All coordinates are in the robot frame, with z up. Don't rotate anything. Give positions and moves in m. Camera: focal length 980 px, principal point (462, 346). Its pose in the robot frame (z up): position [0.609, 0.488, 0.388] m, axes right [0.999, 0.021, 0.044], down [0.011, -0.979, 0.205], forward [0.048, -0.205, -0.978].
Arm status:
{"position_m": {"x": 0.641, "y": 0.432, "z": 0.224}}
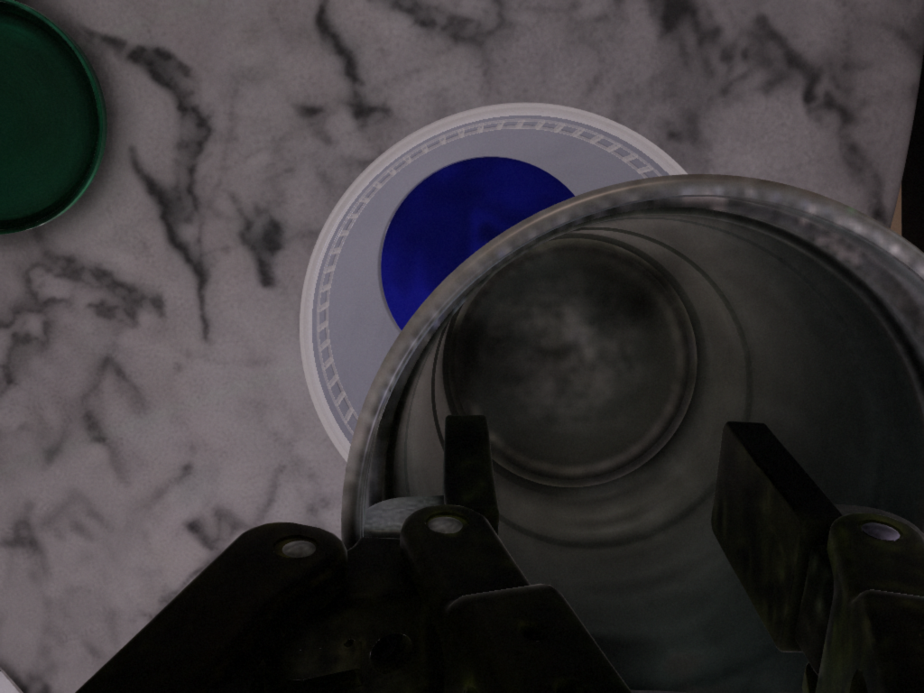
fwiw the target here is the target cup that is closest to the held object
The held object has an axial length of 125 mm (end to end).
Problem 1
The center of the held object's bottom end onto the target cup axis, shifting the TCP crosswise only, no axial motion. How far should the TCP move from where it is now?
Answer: {"x": -0.013, "y": 0.007, "z": 0.000}
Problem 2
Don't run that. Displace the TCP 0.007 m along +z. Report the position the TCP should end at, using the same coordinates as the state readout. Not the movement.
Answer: {"x": 0.641, "y": 0.432, "z": 0.231}
